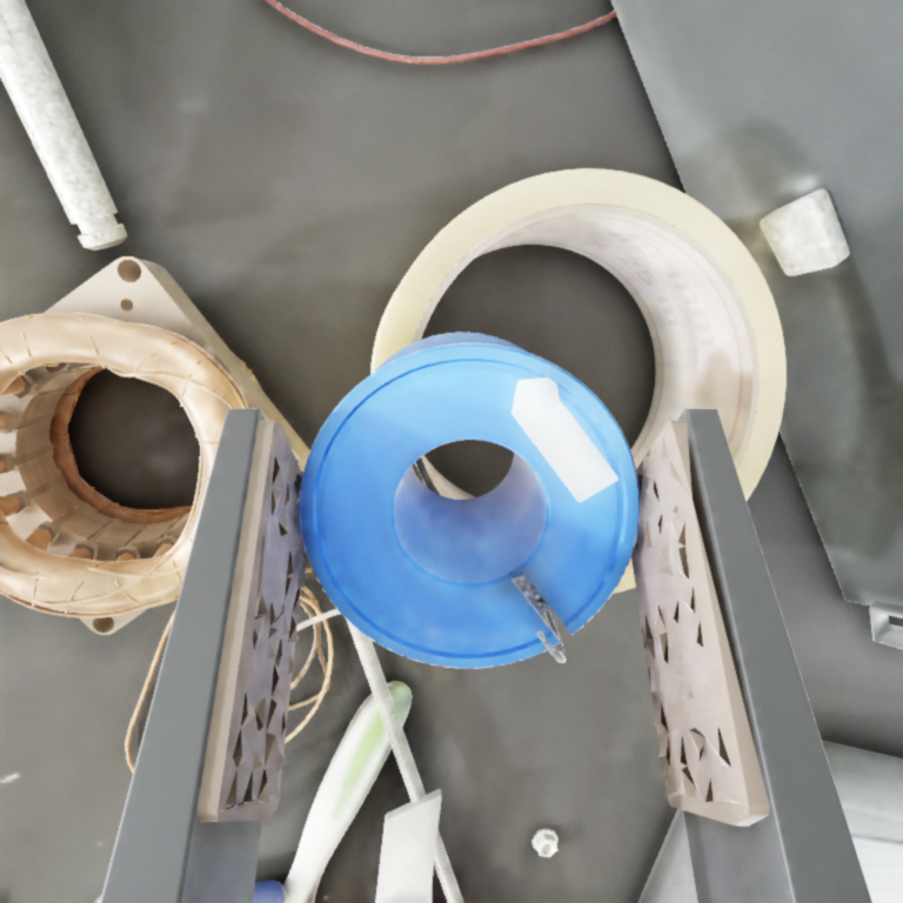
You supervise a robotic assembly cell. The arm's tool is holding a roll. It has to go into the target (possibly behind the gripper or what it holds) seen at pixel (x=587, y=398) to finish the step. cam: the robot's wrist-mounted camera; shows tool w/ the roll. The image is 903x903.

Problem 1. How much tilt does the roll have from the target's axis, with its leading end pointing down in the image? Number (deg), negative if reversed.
-1

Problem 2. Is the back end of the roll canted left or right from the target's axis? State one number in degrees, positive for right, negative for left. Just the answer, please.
-6

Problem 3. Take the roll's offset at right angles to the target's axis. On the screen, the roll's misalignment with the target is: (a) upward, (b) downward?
(b) downward

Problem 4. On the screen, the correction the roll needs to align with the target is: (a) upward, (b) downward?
(a) upward

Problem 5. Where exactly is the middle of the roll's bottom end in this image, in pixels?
[461, 449]

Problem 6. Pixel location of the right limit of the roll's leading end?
[576, 449]

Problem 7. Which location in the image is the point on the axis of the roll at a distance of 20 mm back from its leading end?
[464, 473]

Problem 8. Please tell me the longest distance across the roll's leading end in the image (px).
231

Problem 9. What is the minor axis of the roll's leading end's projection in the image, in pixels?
223

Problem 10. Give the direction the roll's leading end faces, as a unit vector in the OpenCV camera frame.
[-0.01, -0.22, 0.97]

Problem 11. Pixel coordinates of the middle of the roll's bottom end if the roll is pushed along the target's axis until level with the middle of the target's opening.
[458, 444]
